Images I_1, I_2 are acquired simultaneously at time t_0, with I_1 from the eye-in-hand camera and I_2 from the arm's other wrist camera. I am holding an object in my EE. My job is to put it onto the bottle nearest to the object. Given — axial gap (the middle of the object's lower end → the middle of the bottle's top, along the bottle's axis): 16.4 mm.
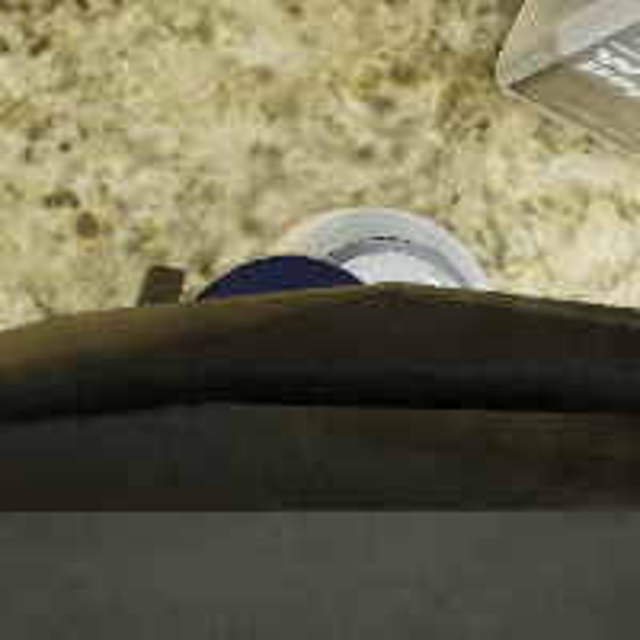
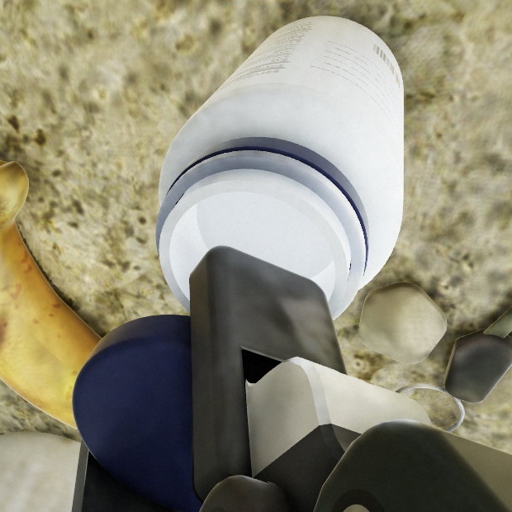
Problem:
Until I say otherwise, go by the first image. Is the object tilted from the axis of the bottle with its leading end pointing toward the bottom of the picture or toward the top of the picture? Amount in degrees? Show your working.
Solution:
Leading end at (284, 377)
10 mm back along its center line: (287, 390)
If it were straight, that would be at (285, 387)
The difference has a component of 2.8 px toward the bottom of the picture
At about 7.05 px/mm, that's 2.8 / 7.05 = 0.4 mm
Its back end leans asin(0.4 / 10) = 2° that way, so its leading end points toward the top of the picture
So: up, 2°
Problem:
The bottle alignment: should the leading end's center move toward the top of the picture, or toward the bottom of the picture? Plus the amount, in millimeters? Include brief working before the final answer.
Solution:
Leading end at (284, 377), bottle at (389, 350)
Gap along the axis ≈ 16.4 mm
Pushed straight on, it lands at (282, 362)
Its miss has a component of 11.1 px toward the bottom of the picture
Scale that way ≈ 5.98 px/mm
Offset = 11.1 / 5.98 = 1.9 mm
So: up, 1.9 mm
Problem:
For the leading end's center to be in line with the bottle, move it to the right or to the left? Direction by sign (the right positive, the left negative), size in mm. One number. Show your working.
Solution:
Leading end at (284, 377), bottle at (389, 350)
Gap along the axis ≈ 16.4 mm
Pushed straight on, it lands at (282, 362)
Its miss has a component of 107.3 px to the left
Scale that way ≈ 5.7 px/mm
Offset = 107.3 / 5.7 = 18.8 mm
So: +18.8
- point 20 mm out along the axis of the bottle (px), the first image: (404, 366)
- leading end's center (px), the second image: (194, 407)
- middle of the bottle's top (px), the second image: (248, 267)
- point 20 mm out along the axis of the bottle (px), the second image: (217, 344)
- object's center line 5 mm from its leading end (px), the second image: (185, 430)
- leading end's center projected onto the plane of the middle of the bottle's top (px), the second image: (220, 343)
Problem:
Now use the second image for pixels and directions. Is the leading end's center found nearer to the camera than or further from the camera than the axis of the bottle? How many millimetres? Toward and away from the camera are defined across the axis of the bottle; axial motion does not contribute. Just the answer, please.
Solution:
further, 18.9 mm
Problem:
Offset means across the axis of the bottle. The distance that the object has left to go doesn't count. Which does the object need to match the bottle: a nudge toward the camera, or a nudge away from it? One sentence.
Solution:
It needs a nudge toward the camera.
